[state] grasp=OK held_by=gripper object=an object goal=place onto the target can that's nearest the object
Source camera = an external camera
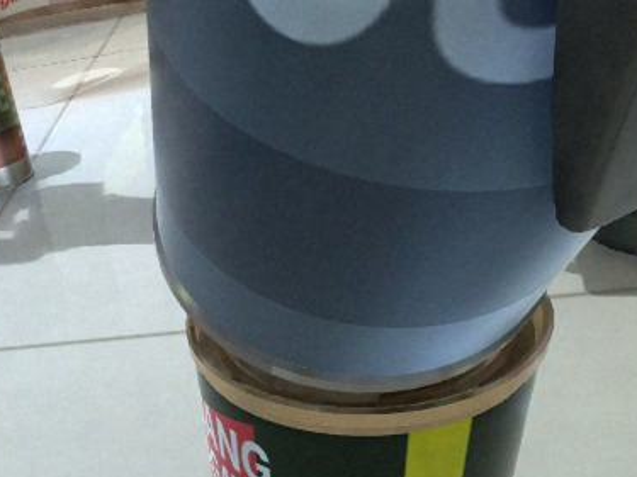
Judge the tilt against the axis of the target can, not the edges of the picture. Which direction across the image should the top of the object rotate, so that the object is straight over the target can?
Left

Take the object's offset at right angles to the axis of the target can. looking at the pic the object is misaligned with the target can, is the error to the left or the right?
to the left

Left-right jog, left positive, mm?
-1.8 mm

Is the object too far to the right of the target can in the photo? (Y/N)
N

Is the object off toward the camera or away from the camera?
toward the camera

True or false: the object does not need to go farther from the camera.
False

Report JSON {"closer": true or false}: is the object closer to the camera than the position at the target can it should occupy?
{"closer": true}

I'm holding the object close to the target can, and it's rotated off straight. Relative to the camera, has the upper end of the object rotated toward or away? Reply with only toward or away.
toward

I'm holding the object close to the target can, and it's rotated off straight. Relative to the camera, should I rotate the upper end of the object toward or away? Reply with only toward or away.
away

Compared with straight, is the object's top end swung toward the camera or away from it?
The top end is swung toward the camera.
